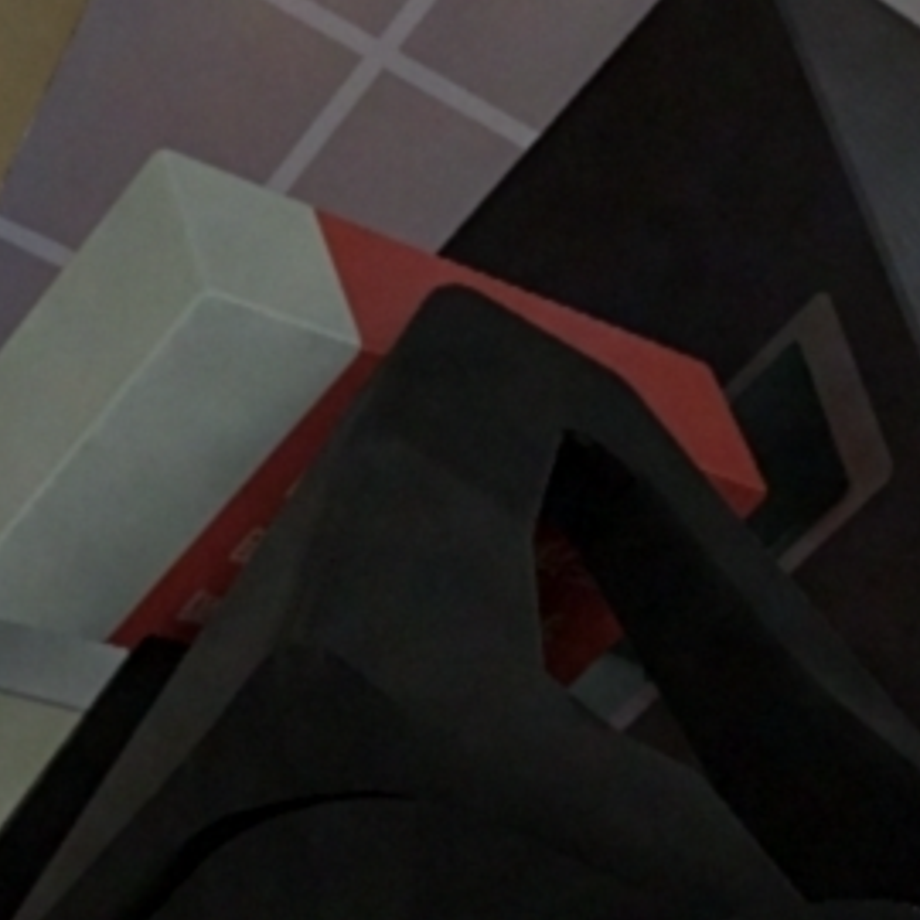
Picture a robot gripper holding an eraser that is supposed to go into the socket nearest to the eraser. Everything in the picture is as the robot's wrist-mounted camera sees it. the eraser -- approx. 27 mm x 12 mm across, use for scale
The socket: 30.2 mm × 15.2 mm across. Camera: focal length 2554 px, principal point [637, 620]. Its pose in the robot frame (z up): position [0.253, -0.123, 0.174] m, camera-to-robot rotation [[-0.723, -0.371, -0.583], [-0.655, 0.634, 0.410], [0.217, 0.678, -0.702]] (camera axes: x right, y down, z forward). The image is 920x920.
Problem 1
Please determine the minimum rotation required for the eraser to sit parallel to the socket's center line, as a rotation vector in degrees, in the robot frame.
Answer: [0, 11, -1]

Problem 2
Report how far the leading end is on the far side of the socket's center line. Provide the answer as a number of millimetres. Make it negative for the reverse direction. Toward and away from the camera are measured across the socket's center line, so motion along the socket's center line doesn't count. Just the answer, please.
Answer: 1.5

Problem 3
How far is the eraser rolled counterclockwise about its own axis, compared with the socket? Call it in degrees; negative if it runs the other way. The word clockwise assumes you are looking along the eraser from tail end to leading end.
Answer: 0

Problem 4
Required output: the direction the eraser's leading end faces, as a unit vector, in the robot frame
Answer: [-0.98, -0.05, -0.18]

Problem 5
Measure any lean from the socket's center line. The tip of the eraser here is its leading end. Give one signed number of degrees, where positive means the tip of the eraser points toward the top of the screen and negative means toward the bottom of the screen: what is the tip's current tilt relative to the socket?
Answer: 6

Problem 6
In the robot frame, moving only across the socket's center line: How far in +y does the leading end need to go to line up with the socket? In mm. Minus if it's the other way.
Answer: -2.4

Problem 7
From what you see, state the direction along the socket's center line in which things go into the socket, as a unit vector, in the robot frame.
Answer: [-1.00, -0.04, 0.00]

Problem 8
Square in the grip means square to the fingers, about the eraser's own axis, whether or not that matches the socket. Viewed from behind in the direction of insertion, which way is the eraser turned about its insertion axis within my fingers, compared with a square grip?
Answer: Clockwise

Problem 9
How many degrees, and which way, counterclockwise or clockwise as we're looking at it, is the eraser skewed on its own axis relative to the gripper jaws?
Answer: 2 degrees clockwise

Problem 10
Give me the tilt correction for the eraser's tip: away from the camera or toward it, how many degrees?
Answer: Toward the camera, 9°

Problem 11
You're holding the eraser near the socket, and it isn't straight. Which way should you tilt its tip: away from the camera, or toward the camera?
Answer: toward
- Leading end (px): [611, 556]
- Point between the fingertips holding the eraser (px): [396, 485]
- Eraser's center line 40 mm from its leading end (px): [109, 399]
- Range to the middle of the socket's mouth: 17.3 cm
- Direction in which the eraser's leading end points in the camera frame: [0.71, 0.21, 0.68]
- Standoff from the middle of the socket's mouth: 3.6 mm
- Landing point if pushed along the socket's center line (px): [651, 575]
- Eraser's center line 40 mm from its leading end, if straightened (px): [94, 311]
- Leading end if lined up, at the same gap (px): [634, 536]
